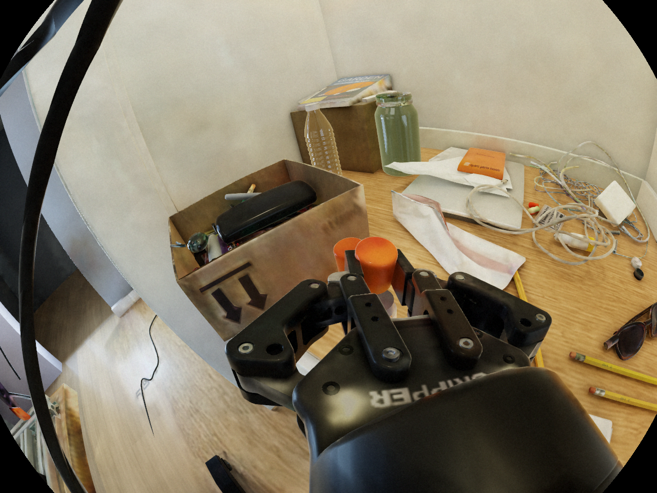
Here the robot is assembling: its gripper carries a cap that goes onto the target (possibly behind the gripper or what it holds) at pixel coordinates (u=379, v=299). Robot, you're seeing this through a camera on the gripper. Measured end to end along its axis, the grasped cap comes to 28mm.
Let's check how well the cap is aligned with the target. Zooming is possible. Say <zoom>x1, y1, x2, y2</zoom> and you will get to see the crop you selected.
<zoom>350, 230, 450, 330</zoom>
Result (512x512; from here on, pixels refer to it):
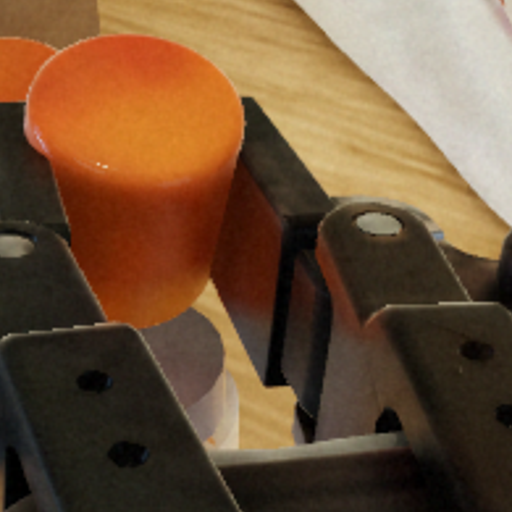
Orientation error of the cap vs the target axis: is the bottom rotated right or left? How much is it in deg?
11 deg left
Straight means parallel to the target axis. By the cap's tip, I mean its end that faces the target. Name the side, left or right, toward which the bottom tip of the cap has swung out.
left
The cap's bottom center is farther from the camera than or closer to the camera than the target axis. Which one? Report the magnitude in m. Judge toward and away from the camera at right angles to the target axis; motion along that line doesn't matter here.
0.0047 m farther
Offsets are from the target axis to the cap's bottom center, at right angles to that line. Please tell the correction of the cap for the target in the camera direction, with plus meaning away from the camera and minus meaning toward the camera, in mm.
-4.7 mm
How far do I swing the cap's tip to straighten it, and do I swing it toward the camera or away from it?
4°, toward the camera
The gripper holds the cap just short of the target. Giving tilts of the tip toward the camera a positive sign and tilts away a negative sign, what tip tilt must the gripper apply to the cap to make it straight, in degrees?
+4°
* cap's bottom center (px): [114, 251]
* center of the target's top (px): [148, 356]
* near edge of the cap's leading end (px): [121, 332]
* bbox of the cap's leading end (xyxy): [14, 177, 212, 332]
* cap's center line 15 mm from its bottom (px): [127, 174]
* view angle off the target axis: 39 deg
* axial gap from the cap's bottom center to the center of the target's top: 0.0172 m
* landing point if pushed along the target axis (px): [124, 332]
